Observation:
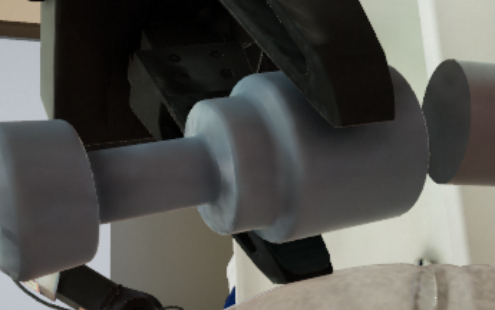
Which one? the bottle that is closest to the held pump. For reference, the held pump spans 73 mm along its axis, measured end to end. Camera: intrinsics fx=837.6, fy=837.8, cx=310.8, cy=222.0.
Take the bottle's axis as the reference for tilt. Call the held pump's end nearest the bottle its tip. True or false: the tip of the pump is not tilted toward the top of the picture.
False

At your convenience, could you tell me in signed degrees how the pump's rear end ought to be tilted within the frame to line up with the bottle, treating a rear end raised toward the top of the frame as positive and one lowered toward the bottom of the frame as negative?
+10.2°

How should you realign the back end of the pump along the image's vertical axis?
Tilt it up

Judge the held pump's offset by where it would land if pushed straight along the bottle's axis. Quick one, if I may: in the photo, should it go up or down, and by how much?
Up, 4 mm

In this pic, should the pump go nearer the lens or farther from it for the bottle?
Nearer

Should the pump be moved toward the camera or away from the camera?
toward the camera

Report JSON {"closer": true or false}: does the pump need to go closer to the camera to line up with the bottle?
{"closer": true}

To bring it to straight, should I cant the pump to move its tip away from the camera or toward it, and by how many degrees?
Tip toward the camera, 14.9°
